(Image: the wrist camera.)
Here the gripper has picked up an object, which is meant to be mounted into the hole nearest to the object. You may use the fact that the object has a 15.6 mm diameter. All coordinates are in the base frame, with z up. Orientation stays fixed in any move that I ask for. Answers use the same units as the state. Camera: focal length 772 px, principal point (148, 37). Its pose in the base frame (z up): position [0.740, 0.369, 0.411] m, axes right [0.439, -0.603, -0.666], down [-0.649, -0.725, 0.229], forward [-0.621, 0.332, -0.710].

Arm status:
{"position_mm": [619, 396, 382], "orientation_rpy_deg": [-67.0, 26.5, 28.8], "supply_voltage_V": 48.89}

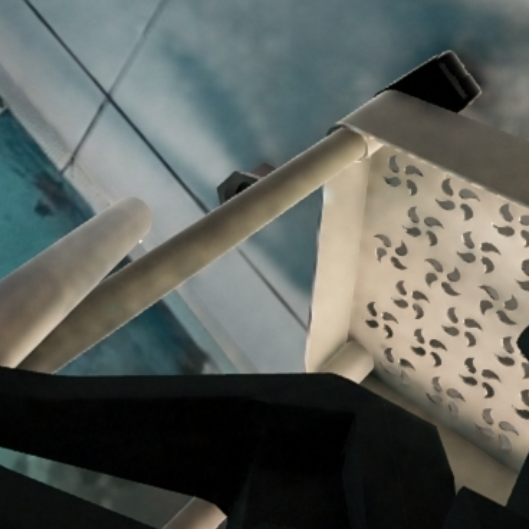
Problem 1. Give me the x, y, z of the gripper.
[619, 396, 382]
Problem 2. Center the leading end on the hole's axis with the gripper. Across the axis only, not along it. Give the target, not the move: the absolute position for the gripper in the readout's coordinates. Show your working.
Now at [619, 396, 382]
Move by [9, -1, -6]
x: 619 + 9 = 628
y: 396 - 1 = 395
z: 382 - 6 = 376
Answer: [628, 395, 376]
